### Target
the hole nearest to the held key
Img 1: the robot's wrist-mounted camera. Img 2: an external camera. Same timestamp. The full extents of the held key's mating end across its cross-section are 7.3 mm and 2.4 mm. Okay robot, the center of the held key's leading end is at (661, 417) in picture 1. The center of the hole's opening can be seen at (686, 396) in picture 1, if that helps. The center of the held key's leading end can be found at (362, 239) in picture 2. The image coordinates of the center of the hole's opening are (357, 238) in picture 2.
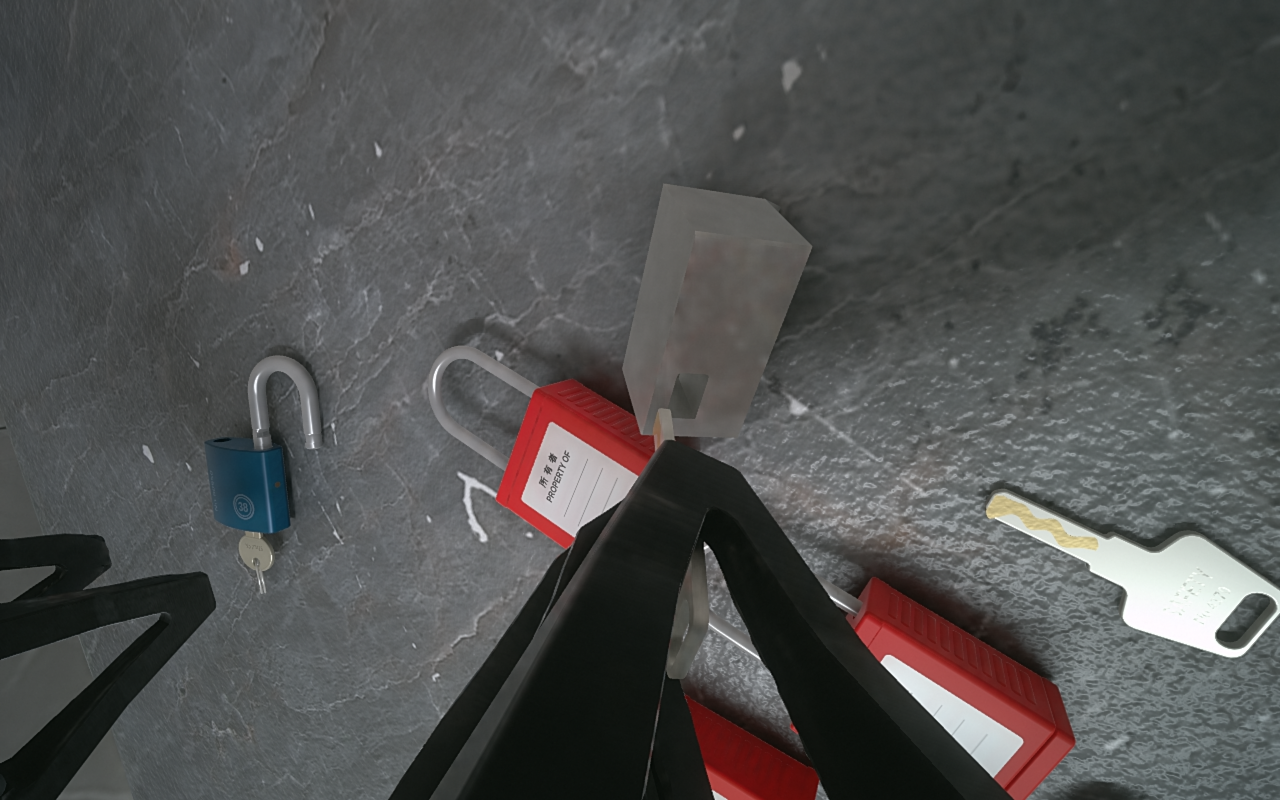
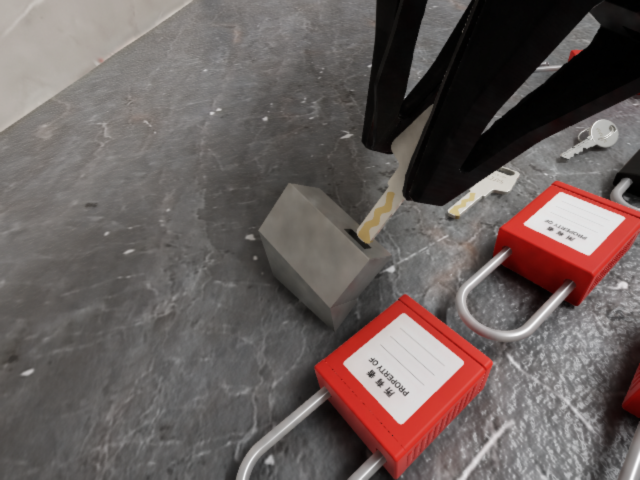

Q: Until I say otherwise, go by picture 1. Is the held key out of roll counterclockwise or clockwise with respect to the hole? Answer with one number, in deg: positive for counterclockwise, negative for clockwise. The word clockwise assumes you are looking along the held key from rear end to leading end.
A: 1
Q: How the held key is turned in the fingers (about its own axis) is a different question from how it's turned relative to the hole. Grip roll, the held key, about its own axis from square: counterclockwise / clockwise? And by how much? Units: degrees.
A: counterclockwise, 19 deg
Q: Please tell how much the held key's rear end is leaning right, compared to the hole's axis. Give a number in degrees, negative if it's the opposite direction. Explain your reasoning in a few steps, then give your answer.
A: Leading end at (661, 417)
50 mm back along its center line: (685, 640)
If it were straight, that would be at (734, 633)
The difference has a component of 47.6 px left
At about 6.87 px/mm, that's 47.6 / 6.87 = 6.9 mm
Its rear end leans asin(6.9 / 50) = 8° that way, so its leading end points right
Final answer: -8
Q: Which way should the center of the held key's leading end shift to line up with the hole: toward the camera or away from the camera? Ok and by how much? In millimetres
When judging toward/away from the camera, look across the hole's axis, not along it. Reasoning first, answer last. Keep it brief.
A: Picture 1: leading end at (661, 417), hole at (686, 396)
Picture 2: leading end at (362, 239), hole at (357, 238)
Let g be the gap along the axis, d the offset away from picture 1's camera, and s the offset to the right in picture 1
s ≈ -6.6 mm
In picture 1 it looks 1.9 mm out along the axis: 0.65 g + 0.76 d + 0.03 s = 1.9
In picture 2 it looks 0.7 mm out along the axis: 0.95 g + 0.05 d + 0.29 s = 0.7
Solving: g = 2.7 mm, d = 0.4 mm
Final answer: toward, 0.4 mm
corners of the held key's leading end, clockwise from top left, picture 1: (659, 403), (670, 405), (663, 429), (652, 428)
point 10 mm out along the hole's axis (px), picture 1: (699, 426)
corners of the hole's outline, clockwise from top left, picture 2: (343, 228), (351, 228), (372, 248), (364, 249)
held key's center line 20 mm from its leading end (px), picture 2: (393, 198)
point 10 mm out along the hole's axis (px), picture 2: (372, 218)
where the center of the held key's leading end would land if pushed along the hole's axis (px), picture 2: (357, 245)
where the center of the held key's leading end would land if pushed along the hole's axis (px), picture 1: (658, 408)
